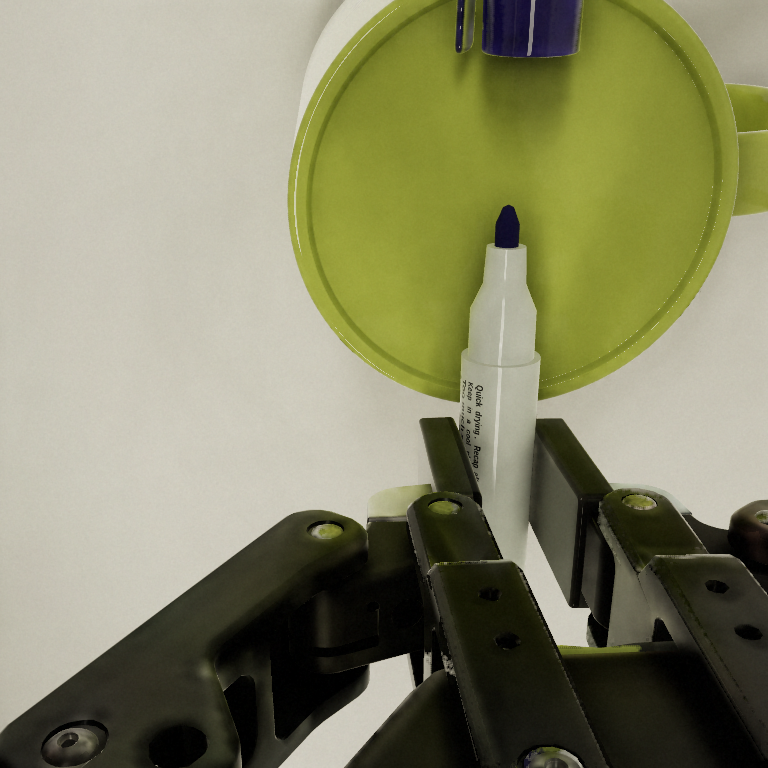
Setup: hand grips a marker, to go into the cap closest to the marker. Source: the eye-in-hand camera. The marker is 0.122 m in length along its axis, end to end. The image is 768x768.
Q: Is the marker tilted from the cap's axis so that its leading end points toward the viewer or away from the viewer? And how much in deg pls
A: Away, 8 degrees

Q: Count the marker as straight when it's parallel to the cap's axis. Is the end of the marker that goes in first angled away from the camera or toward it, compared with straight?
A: away

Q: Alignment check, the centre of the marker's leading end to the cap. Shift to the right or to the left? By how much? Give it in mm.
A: Right, 2.1 mm

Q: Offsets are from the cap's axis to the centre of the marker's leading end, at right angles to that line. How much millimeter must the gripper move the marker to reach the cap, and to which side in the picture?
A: 2.1 mm to the right

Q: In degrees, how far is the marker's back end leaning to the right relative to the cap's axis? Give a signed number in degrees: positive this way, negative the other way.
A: 0

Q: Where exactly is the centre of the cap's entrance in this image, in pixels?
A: (530, 51)

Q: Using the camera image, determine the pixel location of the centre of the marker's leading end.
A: (508, 204)

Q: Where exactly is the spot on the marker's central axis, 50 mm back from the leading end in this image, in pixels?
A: (495, 457)

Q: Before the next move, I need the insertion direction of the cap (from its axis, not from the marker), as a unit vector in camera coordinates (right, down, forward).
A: [-0.02, -0.88, -0.47]

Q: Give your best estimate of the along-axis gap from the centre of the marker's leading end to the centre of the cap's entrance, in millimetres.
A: 26.1 mm

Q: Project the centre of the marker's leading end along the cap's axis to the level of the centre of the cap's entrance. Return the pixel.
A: (517, 49)

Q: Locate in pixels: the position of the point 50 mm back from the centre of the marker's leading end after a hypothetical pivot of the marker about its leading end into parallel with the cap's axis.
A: (495, 440)
